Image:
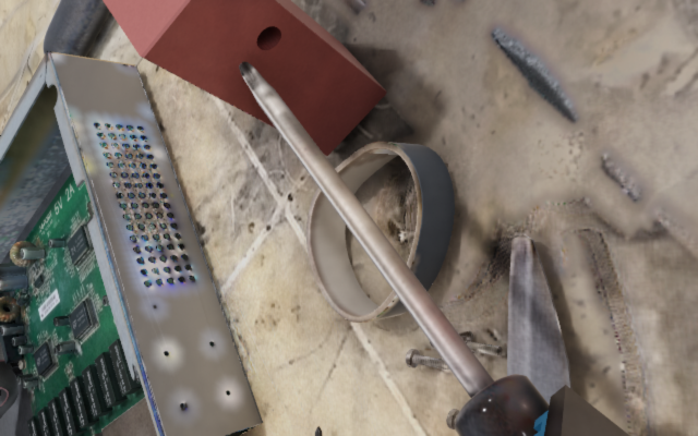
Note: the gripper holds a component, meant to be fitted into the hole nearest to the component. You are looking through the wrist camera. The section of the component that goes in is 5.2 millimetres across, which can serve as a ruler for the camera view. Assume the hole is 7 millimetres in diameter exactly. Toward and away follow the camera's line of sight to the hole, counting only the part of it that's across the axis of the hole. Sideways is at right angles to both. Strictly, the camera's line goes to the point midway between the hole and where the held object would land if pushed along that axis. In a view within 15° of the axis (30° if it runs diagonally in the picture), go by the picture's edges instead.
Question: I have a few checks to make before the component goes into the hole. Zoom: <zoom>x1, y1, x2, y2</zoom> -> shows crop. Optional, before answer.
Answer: <zoom>150, 0, 320, 170</zoom>
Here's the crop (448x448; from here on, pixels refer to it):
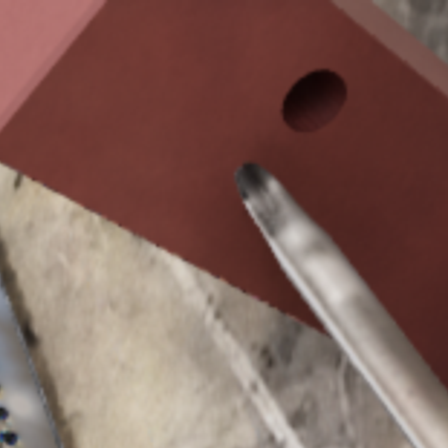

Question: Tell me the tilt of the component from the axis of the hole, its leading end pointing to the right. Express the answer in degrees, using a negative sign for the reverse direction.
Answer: 2

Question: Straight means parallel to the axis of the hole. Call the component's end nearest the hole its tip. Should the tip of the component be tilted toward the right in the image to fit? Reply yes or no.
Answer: no

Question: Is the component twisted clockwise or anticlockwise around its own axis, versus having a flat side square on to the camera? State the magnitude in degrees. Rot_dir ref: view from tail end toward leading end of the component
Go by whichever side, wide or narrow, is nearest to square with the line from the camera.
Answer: clockwise, 1°
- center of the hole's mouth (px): (314, 101)
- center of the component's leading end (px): (242, 167)
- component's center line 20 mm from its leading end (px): (342, 302)
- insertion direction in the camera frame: [-0.54, -0.69, 0.48]
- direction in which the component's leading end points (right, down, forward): [-0.52, -0.72, 0.47]
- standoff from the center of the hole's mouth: 4.2 mm
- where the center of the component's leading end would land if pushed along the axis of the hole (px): (222, 142)
